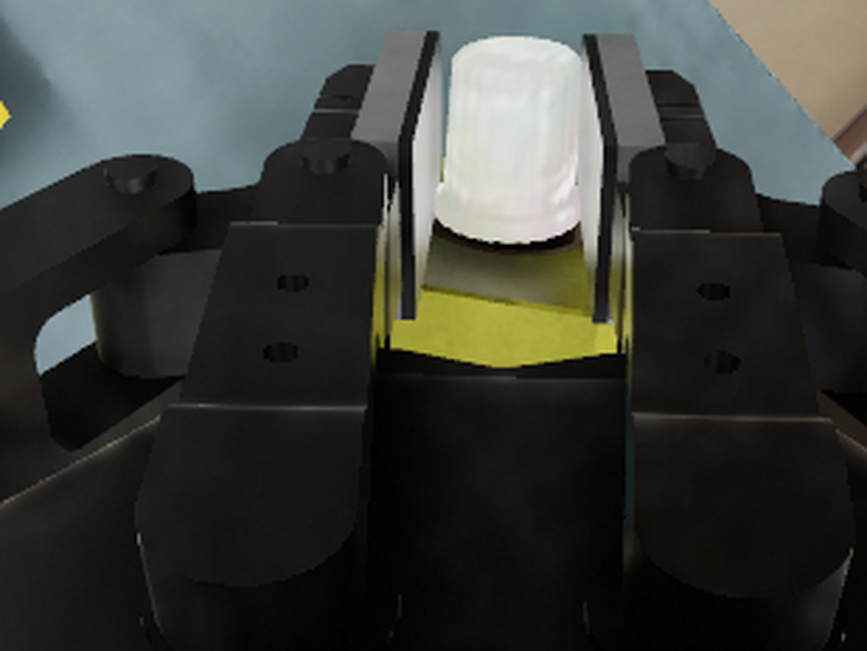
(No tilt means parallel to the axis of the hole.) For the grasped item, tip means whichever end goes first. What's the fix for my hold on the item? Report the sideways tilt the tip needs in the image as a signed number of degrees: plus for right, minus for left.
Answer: -5°

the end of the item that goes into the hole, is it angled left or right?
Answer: right

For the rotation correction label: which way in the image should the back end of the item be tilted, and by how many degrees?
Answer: Right, 5°

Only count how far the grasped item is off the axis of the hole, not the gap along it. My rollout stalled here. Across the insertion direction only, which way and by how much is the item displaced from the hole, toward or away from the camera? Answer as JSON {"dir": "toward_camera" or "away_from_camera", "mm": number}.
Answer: {"dir": "toward_camera", "mm": 8}

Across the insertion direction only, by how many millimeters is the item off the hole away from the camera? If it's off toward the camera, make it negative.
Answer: -8 mm

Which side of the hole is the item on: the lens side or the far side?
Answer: the lens side

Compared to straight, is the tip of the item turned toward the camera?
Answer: No
